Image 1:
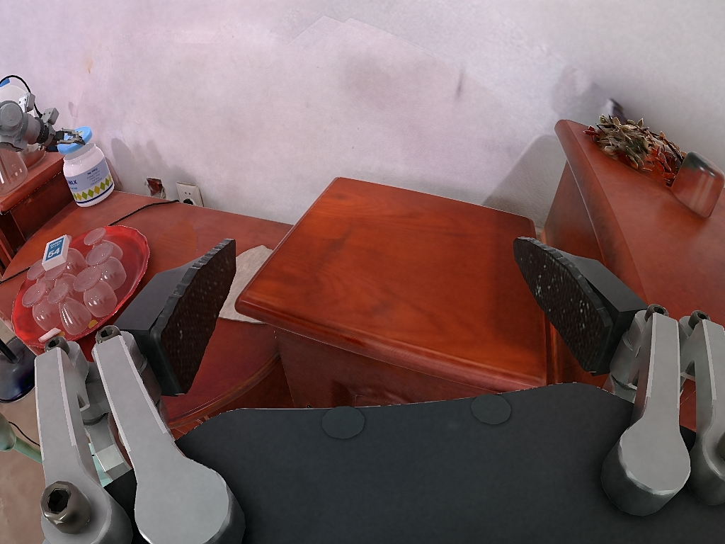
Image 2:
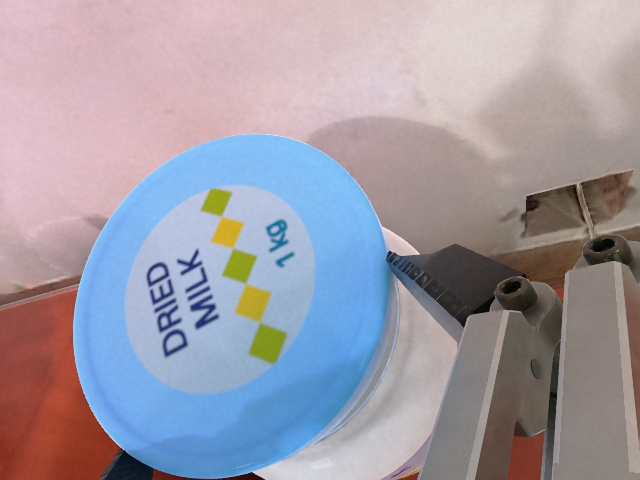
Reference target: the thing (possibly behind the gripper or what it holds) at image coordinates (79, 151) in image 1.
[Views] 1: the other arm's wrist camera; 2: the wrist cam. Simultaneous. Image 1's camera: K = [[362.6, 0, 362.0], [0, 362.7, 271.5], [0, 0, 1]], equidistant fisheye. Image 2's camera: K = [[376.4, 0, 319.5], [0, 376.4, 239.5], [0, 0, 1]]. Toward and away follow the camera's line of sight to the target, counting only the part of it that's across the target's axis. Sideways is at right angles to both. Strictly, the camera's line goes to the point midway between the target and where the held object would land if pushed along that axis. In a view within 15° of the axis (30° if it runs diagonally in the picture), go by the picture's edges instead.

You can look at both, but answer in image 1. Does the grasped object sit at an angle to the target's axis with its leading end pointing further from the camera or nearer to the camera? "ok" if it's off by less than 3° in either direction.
further
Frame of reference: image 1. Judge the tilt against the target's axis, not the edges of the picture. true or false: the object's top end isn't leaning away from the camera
true
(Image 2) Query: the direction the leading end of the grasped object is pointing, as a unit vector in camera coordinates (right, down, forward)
[0.28, 0.34, 0.90]
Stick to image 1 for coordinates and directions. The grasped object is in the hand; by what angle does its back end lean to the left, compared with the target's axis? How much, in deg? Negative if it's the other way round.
5
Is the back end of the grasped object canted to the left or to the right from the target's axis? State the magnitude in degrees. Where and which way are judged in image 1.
5° left
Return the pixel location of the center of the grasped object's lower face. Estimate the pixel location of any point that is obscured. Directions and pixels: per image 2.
(236, 289)
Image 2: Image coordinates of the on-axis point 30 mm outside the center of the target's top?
(240, 290)
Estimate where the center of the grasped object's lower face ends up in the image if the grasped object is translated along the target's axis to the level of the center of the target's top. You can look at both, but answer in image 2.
(277, 314)
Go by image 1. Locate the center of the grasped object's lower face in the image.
(75, 142)
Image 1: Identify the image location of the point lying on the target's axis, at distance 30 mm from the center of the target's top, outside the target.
(76, 142)
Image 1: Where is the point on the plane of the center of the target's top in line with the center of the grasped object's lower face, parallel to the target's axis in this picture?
(78, 151)
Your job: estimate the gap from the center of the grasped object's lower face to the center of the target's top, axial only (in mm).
31.8
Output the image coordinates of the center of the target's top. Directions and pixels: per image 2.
(278, 313)
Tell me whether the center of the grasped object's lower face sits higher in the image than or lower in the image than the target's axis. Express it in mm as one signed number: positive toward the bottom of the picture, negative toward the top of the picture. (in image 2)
0.6
